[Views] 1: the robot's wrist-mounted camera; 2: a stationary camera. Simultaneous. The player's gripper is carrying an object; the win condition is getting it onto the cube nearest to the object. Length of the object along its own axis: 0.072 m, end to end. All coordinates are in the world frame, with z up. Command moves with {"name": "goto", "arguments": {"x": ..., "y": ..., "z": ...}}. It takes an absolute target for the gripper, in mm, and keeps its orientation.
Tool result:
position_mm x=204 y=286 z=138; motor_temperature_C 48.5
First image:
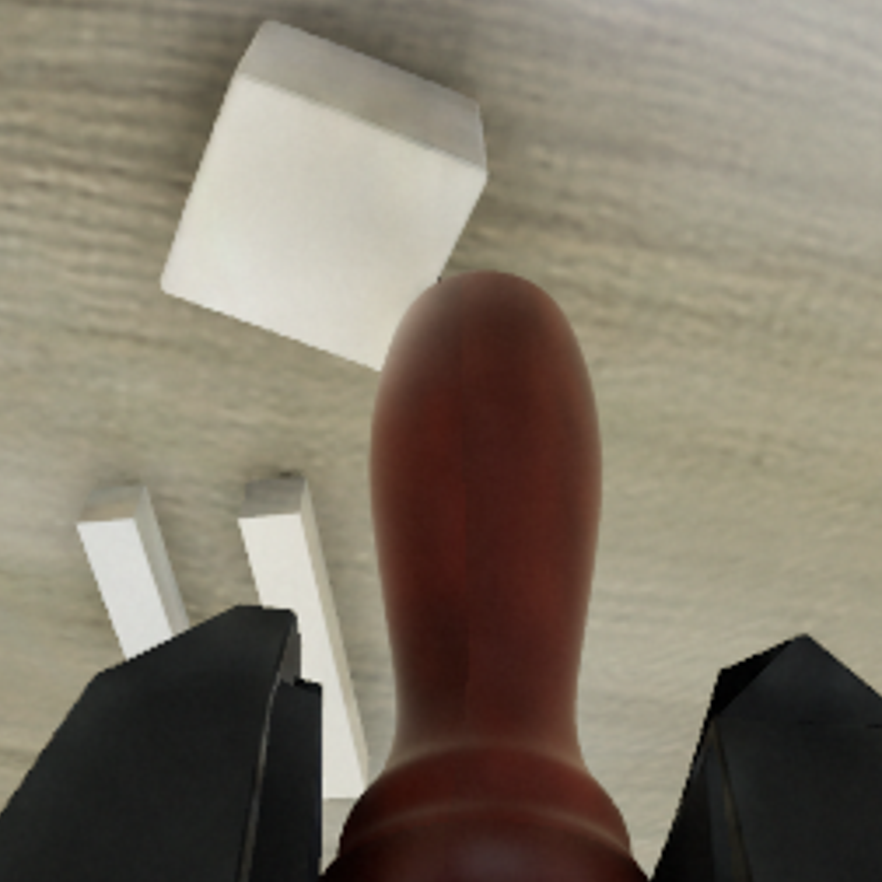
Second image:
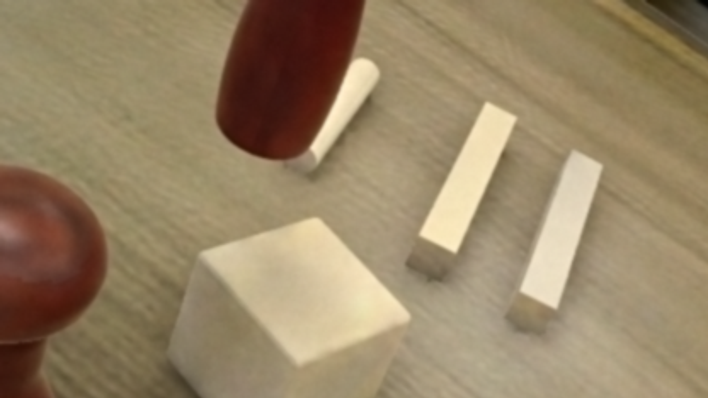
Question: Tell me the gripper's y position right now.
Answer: 286 mm

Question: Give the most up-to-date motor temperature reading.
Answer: 48.5 C

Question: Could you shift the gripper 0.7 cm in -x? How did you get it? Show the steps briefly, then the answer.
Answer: Now at x=204 y=286 z=138
Move by x=-7 y=0 z=0
x: 204 - 7 = 197
y: 286 + 0 = 286
z: 138 + 0 = 138
=> {"name": "goto", "arguments": {"x": 197, "y": 286, "z": 138}}
